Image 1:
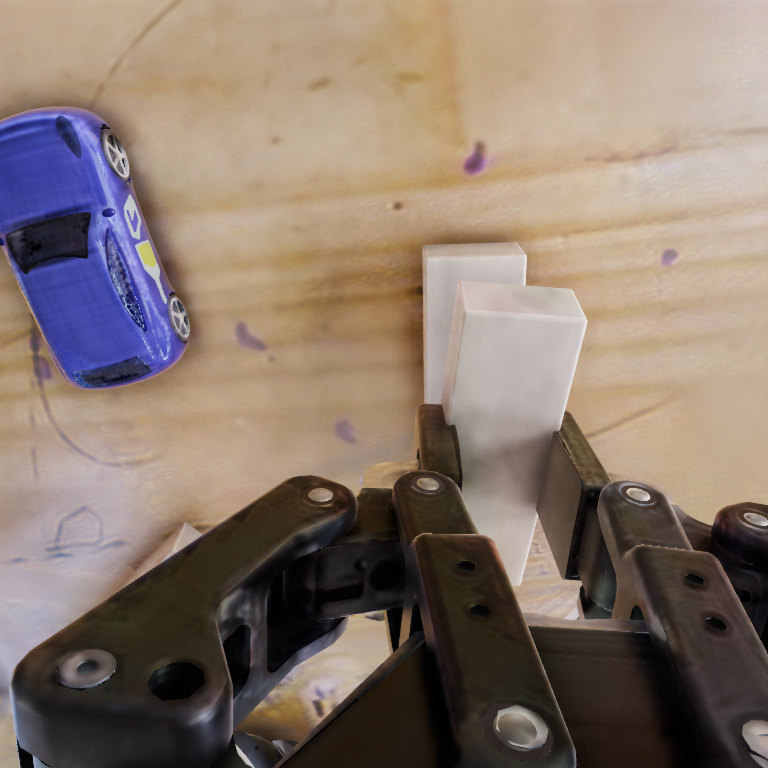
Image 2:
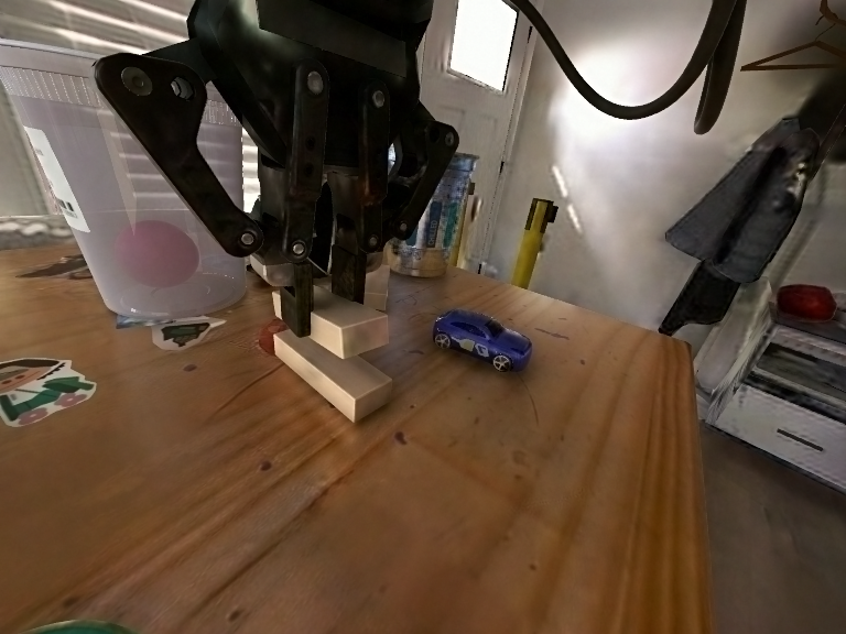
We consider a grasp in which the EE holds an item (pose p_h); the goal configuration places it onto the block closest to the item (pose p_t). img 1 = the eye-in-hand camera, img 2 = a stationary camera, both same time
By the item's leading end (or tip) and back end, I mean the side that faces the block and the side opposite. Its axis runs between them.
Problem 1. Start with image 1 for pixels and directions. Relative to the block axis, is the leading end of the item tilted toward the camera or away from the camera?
toward
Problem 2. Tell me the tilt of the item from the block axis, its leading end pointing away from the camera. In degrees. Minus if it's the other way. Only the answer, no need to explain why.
-9
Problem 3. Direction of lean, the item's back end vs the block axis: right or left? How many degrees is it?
left, 3°
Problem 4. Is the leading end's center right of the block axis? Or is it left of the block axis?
right
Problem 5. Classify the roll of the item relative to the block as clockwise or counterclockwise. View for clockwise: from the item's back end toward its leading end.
clockwise
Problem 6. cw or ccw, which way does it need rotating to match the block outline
ccw
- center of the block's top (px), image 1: (473, 399)
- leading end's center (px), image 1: (488, 427)
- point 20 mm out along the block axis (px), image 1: (482, 434)
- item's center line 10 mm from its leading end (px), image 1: (493, 453)
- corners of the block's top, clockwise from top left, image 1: (423, 257), (529, 254), (516, 521), (425, 523)
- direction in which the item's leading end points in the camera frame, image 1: [0.01, -0.54, 0.84]
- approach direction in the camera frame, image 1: [0.01, -0.39, 0.92]
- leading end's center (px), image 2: (326, 328)
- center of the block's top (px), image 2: (329, 354)
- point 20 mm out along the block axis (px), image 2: (329, 322)
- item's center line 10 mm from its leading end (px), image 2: (324, 310)
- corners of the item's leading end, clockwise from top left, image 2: (275, 316), (315, 307), (389, 344), (342, 360)
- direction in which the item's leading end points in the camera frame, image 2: [0.00, 0.94, 0.34]
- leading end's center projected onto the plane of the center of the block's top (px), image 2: (326, 356)
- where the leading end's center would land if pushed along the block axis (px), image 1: (480, 398)
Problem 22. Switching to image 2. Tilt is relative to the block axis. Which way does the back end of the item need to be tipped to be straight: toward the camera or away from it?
The back end needs to be tipped toward the camera.
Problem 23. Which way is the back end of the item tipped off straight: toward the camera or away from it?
The back end is tipped away from the camera.
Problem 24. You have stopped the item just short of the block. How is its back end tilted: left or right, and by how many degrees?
Left, 5°
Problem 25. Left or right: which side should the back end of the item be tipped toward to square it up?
Right
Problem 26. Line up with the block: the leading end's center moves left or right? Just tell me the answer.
right
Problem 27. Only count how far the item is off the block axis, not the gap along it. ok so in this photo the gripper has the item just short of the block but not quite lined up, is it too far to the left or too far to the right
too far to the left
